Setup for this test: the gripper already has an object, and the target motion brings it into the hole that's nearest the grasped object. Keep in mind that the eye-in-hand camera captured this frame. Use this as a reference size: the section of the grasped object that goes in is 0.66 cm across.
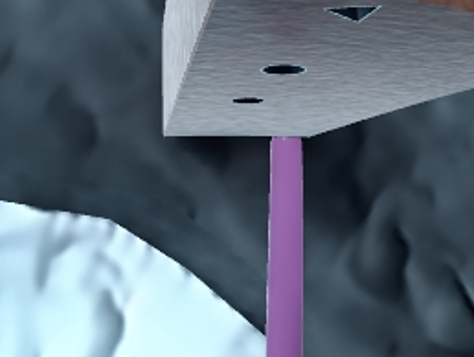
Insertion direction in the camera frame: [-0.01, -0.98, -0.21]
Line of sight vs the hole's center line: 76.5 degrees

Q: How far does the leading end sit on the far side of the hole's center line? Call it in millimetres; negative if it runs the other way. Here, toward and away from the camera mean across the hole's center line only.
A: +3.3

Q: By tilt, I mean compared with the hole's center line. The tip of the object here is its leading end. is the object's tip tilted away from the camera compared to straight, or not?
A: no
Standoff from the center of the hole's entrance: 11.3 mm
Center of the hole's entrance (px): (283, 69)
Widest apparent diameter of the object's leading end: 31 px
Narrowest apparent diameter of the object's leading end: 0 px

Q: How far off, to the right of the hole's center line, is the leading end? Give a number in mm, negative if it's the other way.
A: +0.2
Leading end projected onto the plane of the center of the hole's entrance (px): (285, 74)
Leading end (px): (286, 137)
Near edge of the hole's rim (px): (283, 64)

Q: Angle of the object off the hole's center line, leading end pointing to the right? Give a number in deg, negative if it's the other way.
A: +0.7
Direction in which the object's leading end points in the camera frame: [-0.01, -0.95, -0.31]
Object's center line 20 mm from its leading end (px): (285, 248)
